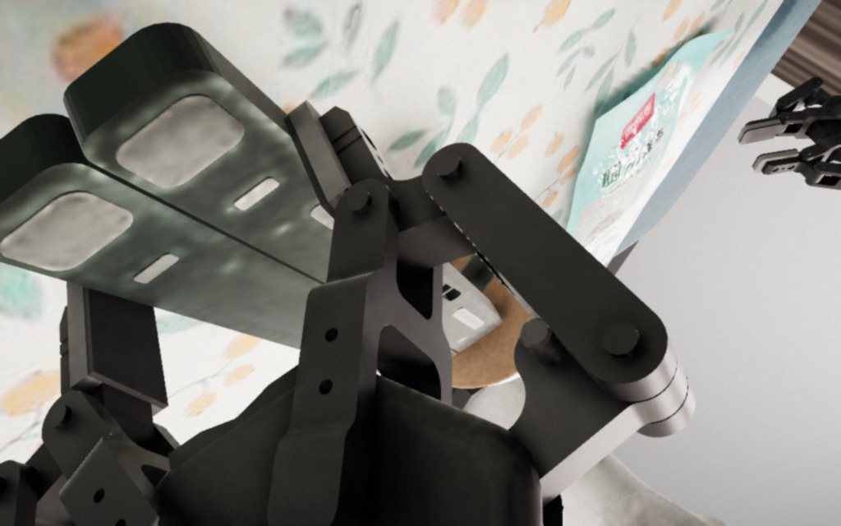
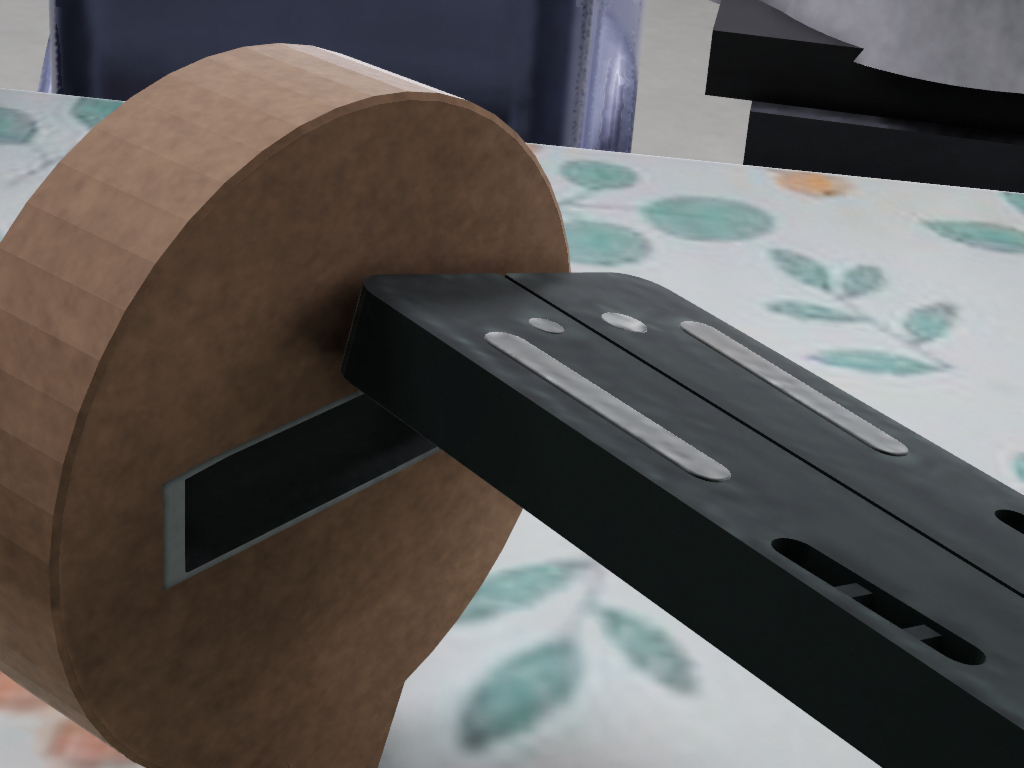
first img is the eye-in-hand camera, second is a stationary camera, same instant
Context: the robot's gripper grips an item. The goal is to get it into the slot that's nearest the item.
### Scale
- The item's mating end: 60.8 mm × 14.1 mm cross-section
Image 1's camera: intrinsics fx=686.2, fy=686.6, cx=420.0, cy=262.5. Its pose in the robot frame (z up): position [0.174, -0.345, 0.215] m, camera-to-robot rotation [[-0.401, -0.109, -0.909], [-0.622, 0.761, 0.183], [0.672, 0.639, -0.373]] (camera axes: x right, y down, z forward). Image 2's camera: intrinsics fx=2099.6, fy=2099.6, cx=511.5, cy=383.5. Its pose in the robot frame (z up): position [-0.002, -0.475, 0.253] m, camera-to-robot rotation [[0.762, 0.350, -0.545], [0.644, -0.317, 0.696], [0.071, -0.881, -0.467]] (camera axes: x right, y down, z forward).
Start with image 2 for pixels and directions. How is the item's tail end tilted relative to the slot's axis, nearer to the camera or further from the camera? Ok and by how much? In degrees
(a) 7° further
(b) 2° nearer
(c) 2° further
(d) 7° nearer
d

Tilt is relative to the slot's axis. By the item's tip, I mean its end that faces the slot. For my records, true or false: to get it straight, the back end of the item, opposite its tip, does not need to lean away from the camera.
False

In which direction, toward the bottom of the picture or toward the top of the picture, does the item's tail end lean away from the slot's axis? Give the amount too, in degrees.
7° down

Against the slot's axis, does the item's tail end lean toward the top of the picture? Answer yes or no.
no

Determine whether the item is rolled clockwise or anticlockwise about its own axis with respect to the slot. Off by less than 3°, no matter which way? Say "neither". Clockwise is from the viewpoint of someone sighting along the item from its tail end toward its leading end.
clockwise

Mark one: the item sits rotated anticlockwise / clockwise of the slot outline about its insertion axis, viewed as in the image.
clockwise

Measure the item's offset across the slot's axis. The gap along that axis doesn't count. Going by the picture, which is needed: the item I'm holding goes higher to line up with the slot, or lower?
lower

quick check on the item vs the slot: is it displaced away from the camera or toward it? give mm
away from the camera, 10.5 mm
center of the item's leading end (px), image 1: (452, 342)
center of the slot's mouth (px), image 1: (463, 290)
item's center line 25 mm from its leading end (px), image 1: (439, 335)
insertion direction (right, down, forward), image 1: [0.40, 0.11, 0.91]
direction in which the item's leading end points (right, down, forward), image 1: [0.32, 0.25, 0.91]
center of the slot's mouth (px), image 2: (344, 448)
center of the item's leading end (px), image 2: (488, 314)
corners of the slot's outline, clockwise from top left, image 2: (185, 476), (486, 337), (479, 425), (185, 573)
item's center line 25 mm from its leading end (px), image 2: (599, 386)
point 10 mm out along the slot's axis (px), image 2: (394, 474)
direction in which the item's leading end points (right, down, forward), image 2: [-0.64, -0.43, 0.63]
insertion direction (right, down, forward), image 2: [-0.76, -0.35, 0.55]
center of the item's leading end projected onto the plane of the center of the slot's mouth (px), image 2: (459, 302)
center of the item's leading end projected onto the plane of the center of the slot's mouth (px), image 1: (456, 342)
